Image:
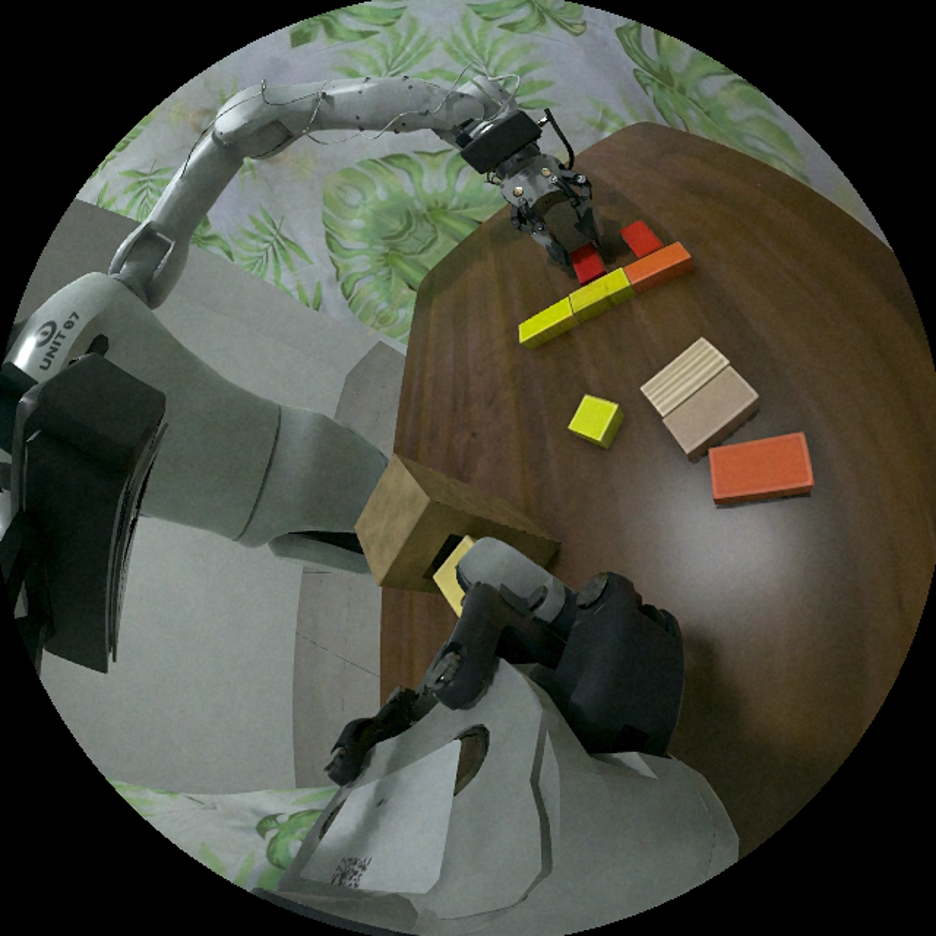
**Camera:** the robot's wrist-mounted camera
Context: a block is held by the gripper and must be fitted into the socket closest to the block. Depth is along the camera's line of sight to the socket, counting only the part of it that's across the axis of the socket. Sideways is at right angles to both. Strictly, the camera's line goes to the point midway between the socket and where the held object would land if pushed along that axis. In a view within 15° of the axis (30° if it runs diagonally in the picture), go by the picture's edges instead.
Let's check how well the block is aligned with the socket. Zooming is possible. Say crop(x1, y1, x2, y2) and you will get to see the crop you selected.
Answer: crop(380, 490, 530, 640)
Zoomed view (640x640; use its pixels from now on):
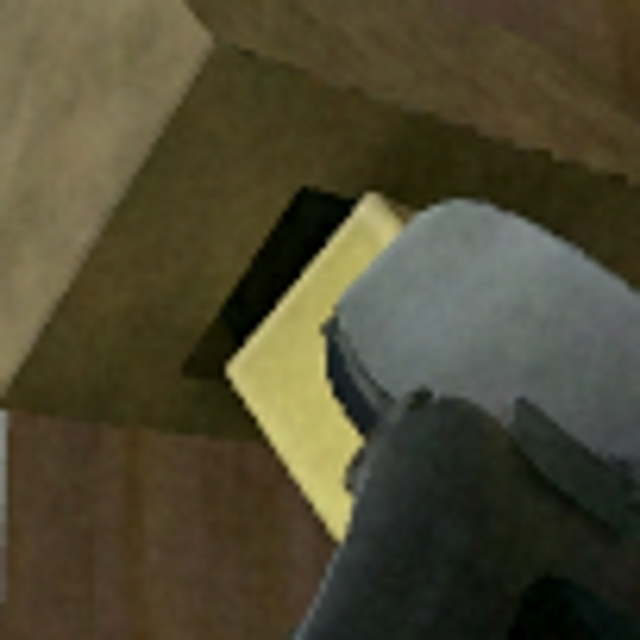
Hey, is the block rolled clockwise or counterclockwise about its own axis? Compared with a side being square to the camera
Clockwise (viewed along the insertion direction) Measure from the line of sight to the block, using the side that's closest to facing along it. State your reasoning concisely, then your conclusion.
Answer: Across its leading end, its midline runs from [261, 382] to [407, 206]
Square to the camera, that would run from [236, 366] to [429, 225]
So it's rolled about 21° counterclockwise
Answer: counterclockwise
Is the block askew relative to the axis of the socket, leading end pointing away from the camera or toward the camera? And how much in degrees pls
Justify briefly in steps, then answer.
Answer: Leading end at [333, 296]
10 mm back along its center line: [371, 347]
If it were straight, that would be at [372, 348]
The difference has a component of 1.6 px toward the camera
At about 4.98 px/mm, that's 1.6 / 4.98 = 0.3 mm
Its rear end leans asin(0.3 / 10) = 2° that way, so its leading end points away from the camera
Answer: away, 2°
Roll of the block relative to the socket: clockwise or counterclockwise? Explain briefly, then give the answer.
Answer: Across its leading end, its midline runs from [261, 382] to [407, 206]
Matched to the socket, that would run from [274, 385] to [395, 201]
So it's rolled about 8° clockwise
Answer: clockwise
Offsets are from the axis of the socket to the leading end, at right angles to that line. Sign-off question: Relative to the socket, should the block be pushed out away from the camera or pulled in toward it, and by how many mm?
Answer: In toward the camera, 2.3 mm
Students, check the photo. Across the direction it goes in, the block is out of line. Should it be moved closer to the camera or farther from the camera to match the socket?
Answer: Closer
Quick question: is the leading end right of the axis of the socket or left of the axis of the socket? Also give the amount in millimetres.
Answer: right, 4.6 mm
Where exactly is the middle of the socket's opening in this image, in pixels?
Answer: [284, 293]
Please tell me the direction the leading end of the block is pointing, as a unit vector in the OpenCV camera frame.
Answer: [-0.47, -0.40, 0.78]
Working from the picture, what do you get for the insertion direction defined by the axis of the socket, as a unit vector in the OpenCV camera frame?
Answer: [-0.48, -0.43, 0.76]
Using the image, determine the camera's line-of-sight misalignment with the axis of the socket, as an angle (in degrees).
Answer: 50°
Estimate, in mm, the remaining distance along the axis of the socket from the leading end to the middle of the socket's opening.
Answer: 3.0 mm
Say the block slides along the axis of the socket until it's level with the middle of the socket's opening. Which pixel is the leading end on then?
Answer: [321, 281]
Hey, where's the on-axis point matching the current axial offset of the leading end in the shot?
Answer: [295, 308]
